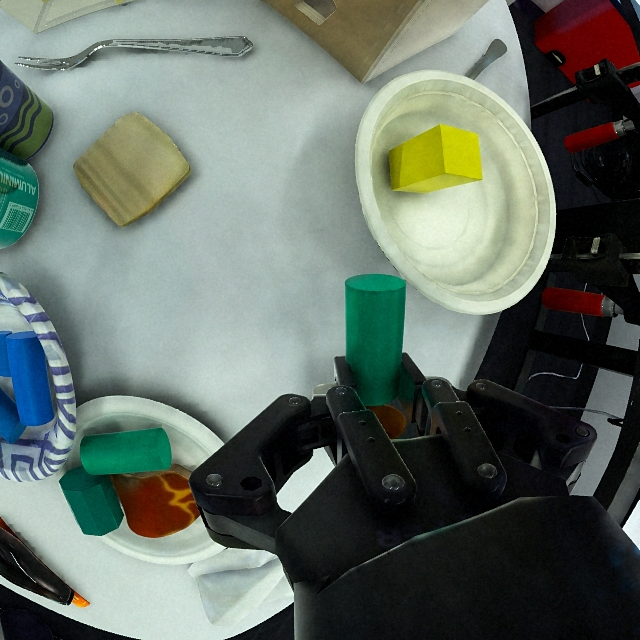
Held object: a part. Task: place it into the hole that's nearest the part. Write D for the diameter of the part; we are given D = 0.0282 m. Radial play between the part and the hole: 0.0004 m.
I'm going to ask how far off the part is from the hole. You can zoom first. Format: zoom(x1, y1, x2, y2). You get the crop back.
zoom(200, 240, 480, 520)
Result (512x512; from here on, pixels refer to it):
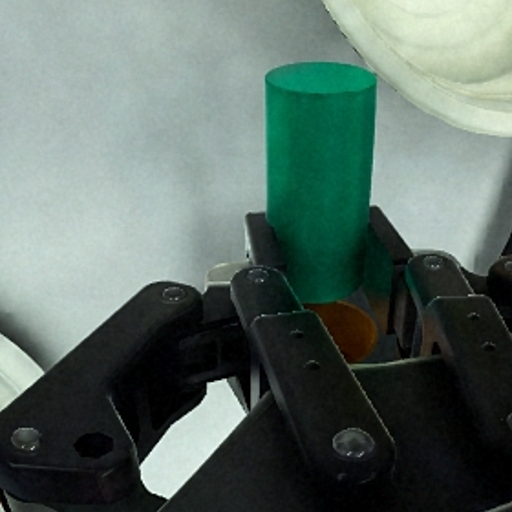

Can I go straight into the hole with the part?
No. Shift the part 4.2 mm right and 7.4 mm towards the camera. Then slide it straight in.
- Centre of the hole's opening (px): [325, 331]
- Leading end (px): [314, 274]
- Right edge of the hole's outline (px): [374, 334]
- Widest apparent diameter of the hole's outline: 98 px
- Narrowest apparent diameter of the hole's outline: 64 px
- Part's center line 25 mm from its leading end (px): [318, 199]
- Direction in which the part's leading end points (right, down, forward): [0.04, 0.92, 0.39]
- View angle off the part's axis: 55°
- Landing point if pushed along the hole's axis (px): [312, 314]
